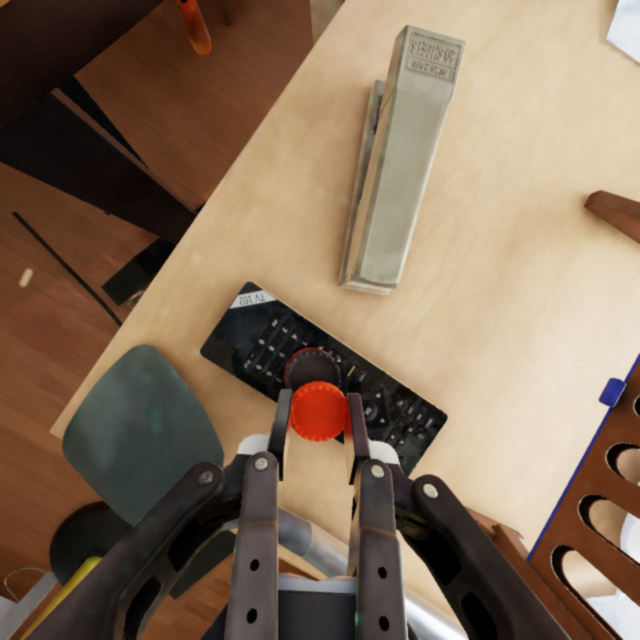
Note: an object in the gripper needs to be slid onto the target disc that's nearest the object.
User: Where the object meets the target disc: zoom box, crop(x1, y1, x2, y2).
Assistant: crop(210, 300, 400, 490)
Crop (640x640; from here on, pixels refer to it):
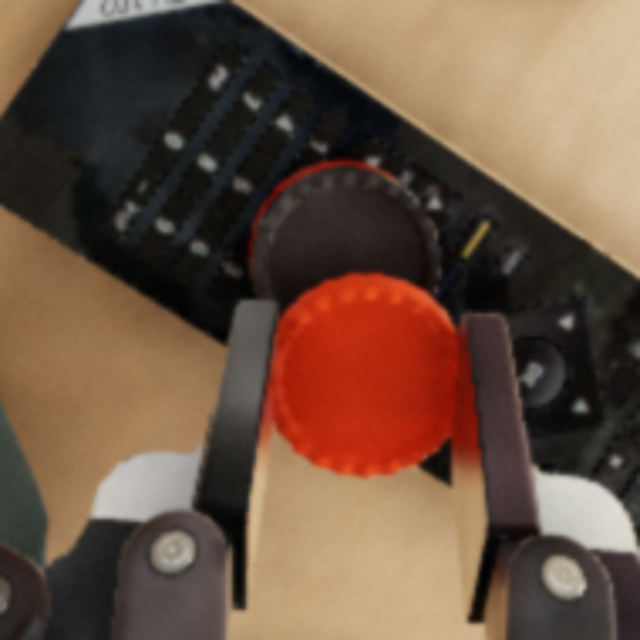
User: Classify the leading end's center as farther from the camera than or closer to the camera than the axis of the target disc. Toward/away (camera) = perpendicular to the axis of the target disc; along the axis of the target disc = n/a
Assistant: farther
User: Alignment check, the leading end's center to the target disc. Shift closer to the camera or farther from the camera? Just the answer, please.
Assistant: closer
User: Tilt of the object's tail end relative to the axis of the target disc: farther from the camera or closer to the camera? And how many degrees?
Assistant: 3° farther
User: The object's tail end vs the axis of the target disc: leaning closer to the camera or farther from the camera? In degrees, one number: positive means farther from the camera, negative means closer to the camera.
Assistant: 3
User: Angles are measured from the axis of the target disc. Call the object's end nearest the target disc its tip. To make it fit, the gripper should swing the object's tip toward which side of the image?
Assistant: Left
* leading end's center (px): (365, 365)
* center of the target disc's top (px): (347, 266)
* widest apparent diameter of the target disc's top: 193 px
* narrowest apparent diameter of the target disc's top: 185 px
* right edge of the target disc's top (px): (440, 245)
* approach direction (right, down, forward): [-0.09, -0.07, 0.99]
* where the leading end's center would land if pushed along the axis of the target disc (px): (363, 354)
